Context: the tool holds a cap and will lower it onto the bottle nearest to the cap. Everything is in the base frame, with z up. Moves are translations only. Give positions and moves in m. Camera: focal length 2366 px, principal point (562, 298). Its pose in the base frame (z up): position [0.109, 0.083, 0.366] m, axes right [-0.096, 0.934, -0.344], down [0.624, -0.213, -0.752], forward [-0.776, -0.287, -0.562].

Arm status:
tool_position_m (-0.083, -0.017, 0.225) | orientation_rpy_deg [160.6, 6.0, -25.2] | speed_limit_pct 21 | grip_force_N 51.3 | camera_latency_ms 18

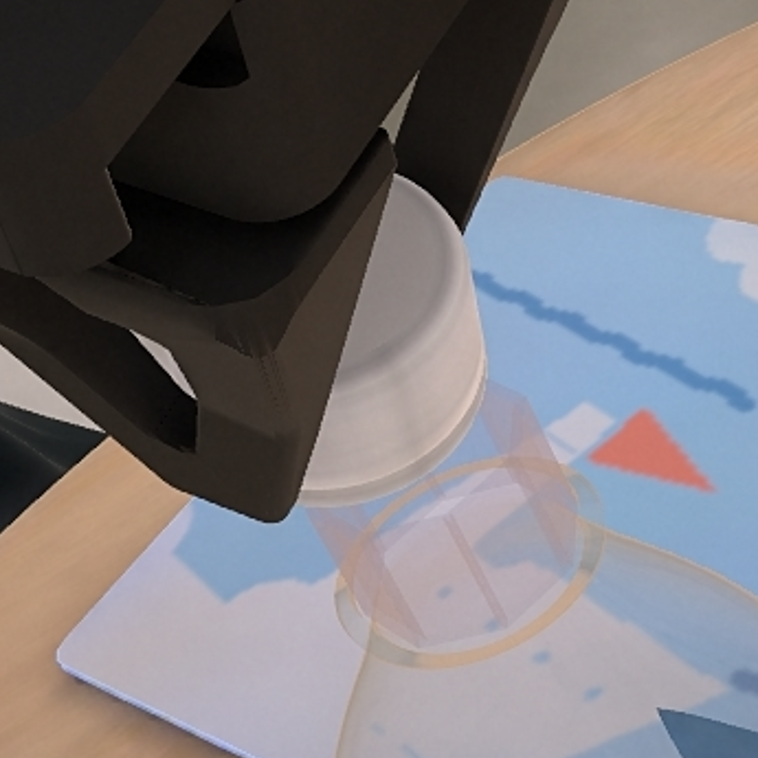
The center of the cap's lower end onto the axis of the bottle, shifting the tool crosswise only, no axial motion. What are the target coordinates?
(-0.082, -0.012, 0.225)
